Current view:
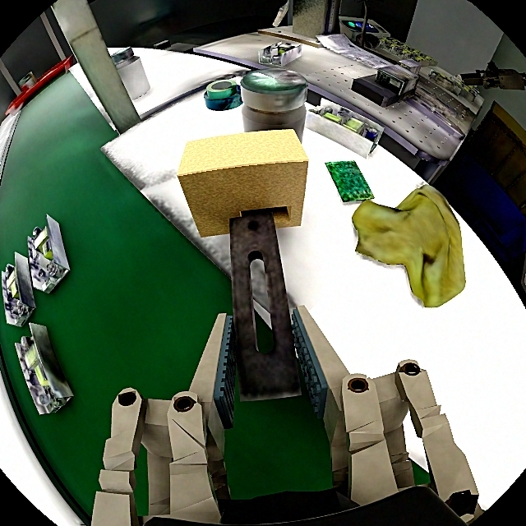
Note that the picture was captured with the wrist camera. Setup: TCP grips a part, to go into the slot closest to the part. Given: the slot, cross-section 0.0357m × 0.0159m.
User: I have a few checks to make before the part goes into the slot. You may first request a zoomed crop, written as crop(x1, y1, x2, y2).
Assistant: crop(150, 170, 360, 380)
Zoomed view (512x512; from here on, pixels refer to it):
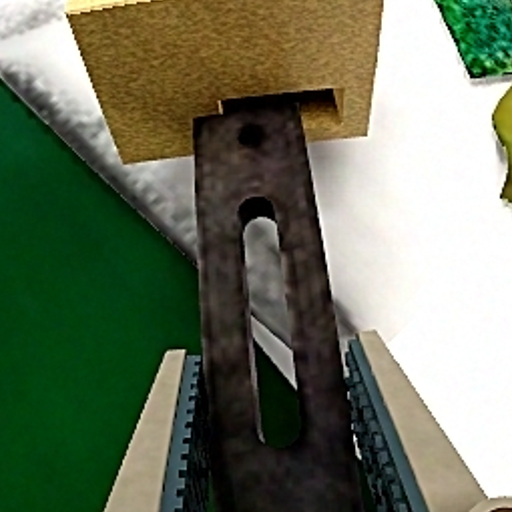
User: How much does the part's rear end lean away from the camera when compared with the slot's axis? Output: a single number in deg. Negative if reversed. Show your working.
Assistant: If it were straight, the part would be seen about 47° from end-on
It's seen about 49° from end-on
Its rear end leans 49 - 47 = 2° away from the camera, so its leading end points toward the camera
Answer: 2
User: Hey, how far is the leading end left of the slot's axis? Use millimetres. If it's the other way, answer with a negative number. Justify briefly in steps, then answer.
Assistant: Leading end at (247, 121), slot at (282, 112)
Gap along the axis ≈ 1.6 mm
Pushed straight in, it lands at (247, 117)
Its miss has a component of 35.2 px left
Scale that way ≈ 3.46 px/mm
Offset = 35.2 / 3.46 = 10.2 mm
Answer: 10.2
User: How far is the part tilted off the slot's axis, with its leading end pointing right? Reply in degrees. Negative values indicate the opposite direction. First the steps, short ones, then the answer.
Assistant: Leading end at (247, 121)
50 mm back along its center line: (264, 279)
If it were straight, that would be at (265, 276)
The difference has a component of 2.0 px left
At about 4.19 px/mm, that's 2.0 / 4.19 = 0.5 mm
Its rear end leans asin(0.5 / 50) = 1° that way, so its leading end points right
Answer: 1
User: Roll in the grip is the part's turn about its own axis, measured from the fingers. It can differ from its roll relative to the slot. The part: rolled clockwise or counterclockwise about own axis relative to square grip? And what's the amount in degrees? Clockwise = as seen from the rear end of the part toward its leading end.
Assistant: Counterclockwise, 5°
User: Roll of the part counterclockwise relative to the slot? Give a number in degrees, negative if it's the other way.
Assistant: 4
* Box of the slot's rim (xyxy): [217, 87, 344, 137]
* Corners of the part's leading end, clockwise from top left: (193, 118), (298, 101), (300, 124), (200, 140)
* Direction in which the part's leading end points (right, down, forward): [-0.10, -0.86, 0.50]
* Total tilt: 2°
